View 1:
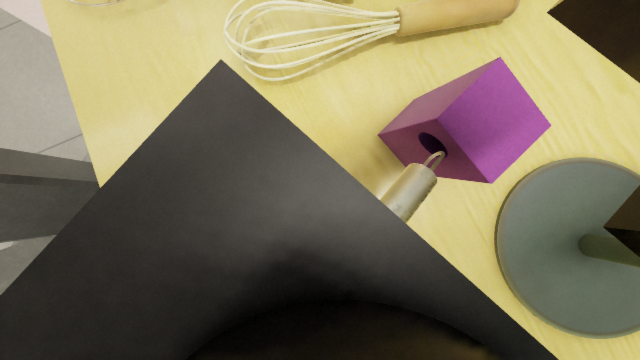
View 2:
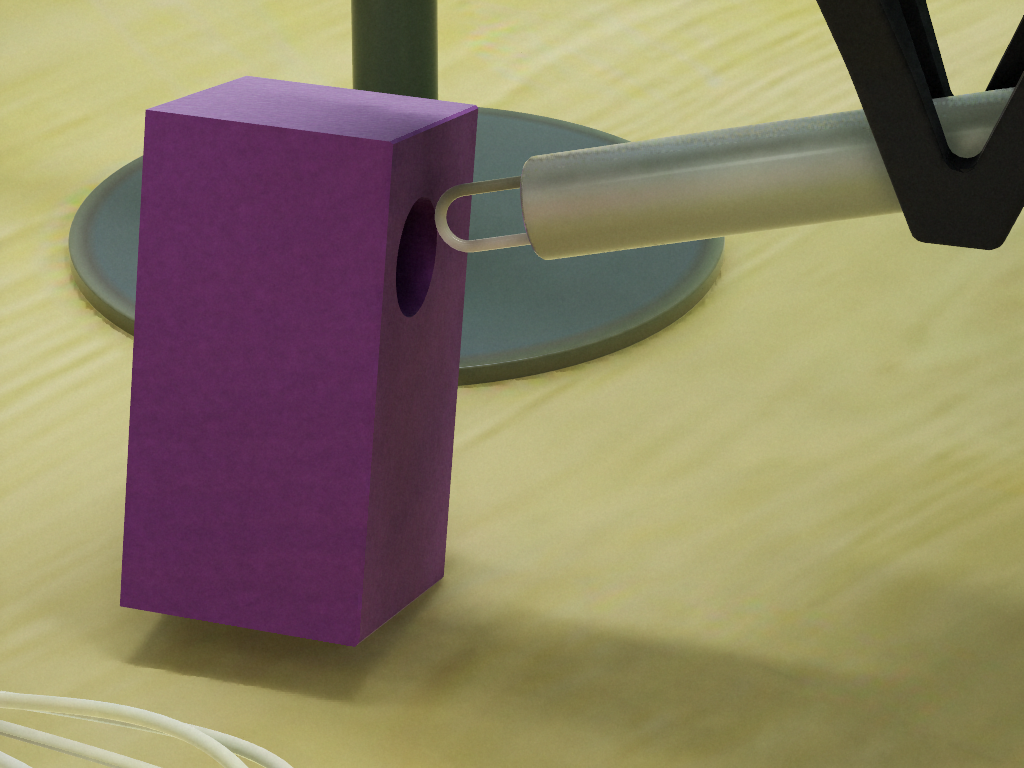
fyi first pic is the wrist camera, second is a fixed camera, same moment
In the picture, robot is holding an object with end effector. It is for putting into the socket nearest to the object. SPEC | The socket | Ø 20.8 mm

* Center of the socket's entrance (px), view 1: [432, 145]
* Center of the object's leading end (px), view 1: [440, 151]
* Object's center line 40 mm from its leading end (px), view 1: [400, 202]
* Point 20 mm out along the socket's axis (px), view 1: [408, 168]
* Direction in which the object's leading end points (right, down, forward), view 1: [0.66, -0.70, 0.28]
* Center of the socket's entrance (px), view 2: [416, 257]
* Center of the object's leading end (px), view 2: [435, 222]
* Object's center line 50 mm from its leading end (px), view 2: [714, 183]
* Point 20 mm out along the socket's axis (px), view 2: [528, 272]
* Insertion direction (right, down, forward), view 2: [-0.95, -0.14, 0.28]
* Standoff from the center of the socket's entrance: 1.6 mm
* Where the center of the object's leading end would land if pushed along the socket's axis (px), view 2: [426, 221]
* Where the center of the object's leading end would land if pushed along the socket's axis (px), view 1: [442, 150]

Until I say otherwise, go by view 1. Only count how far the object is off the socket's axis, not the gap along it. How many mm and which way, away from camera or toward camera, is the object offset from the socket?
3.8 mm toward the camera.

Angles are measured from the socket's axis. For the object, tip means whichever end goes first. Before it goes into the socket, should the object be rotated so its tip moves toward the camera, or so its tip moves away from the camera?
It should be rotated so its tip moves toward the camera.
